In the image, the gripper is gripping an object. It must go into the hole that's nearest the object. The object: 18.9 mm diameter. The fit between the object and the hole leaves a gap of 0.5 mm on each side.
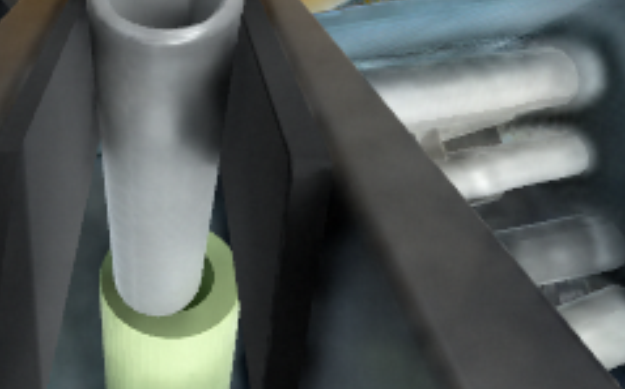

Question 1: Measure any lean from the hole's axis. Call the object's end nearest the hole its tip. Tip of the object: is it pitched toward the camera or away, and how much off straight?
Away, 15°
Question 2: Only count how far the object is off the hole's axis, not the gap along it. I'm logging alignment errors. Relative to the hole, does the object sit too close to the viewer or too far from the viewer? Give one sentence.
It sits too close to the viewer.
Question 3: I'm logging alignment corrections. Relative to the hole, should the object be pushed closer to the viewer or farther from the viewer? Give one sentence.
It should be pushed farther from the viewer.
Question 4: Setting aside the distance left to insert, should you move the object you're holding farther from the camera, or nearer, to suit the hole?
Farther
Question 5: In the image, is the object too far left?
Yes
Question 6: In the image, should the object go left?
No
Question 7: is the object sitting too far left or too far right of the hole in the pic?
too far left
